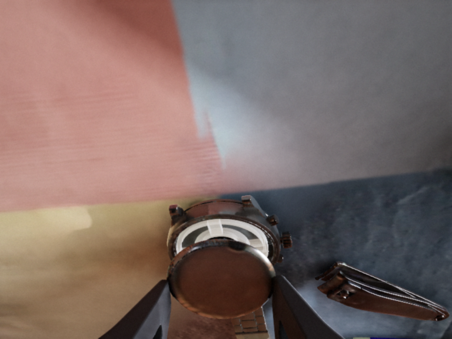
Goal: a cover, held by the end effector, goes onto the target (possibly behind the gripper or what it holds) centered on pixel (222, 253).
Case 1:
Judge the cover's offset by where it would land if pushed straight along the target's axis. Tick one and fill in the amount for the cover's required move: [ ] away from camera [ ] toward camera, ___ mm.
Toward camera, 1.0 mm
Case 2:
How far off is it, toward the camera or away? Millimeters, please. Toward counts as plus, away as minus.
-1.0 mm
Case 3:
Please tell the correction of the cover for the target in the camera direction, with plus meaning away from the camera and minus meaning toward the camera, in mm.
-1.0 mm
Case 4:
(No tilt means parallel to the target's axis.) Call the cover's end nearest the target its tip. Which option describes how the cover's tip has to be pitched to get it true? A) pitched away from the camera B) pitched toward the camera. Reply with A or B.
B
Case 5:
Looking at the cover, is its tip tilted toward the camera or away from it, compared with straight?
away
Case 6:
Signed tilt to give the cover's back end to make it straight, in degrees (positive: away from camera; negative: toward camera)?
+11°
